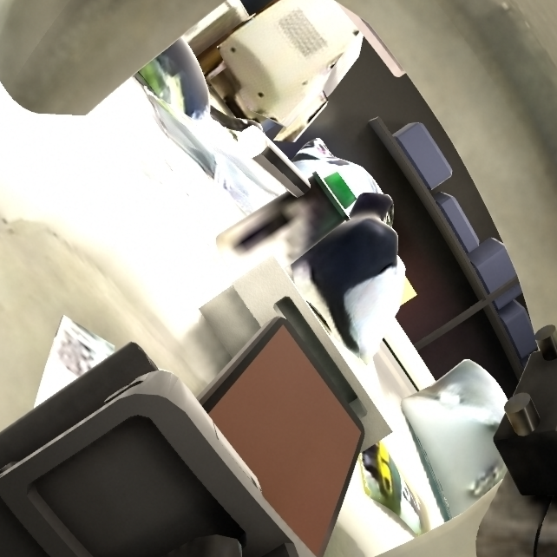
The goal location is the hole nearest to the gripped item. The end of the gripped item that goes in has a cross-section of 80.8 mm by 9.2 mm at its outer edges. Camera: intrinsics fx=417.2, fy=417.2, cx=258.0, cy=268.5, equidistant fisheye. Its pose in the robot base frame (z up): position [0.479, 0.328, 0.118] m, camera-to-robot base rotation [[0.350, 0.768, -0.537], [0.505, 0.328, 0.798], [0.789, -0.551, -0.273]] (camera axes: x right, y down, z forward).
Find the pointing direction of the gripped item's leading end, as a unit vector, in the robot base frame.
[-0.56, 0.79, 0.24]
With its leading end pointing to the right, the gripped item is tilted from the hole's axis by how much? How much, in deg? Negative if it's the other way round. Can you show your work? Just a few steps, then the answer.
Leading end at (321, 376)
50 mm back along its center line: (288, 437)
If it were straight, that would be at (331, 409)
The difference has a component of 51.0 px to the left
At about 2.45 px/mm, that's 51.0 / 2.45 = 20.8 mm
Its tail end leans asin(20.8 / 50) = 25° that way, so its leading end points to the right
Answer: 25
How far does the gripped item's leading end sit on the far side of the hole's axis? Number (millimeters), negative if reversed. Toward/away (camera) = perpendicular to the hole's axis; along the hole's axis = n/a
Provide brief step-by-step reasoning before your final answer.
Leading end at (321, 376), hole at (322, 361)
Gap along the axis ≈ 13.8 mm
Pushed straight in, it lands at (319, 369)
Its miss has a component of 6.3 px further from the camera
Scale that way ≈ 1.76 px/mm
Offset = 6.3 / 1.76 = 3.6 mm
Answer: 3.6
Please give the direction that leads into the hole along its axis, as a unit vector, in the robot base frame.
[-0.53, 0.82, -0.21]
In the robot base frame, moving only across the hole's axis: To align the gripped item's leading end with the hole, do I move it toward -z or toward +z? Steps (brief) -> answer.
Move to the right ≈ 3.0 mm, along [0.11, 0.31, 0.94]
Move further from the camera ≈ -3.6 mm, along [0.84, 0.47, -0.25]
z: 3.0 × 0.94 + -3.6 × -0.25 = 3.7 mm
Answer: +z
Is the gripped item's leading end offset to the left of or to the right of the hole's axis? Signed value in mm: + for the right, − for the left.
-3.0
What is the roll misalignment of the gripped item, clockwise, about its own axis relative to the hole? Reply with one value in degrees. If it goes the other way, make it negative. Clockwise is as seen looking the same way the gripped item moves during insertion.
0
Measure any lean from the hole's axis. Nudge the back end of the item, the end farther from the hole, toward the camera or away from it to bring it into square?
Toward the camera
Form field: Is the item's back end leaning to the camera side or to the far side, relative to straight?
The back end leans 10° to the far side.
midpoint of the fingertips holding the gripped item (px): (225, 544)
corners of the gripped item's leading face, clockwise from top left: (273, 323), (286, 315), (365, 424), (351, 430)
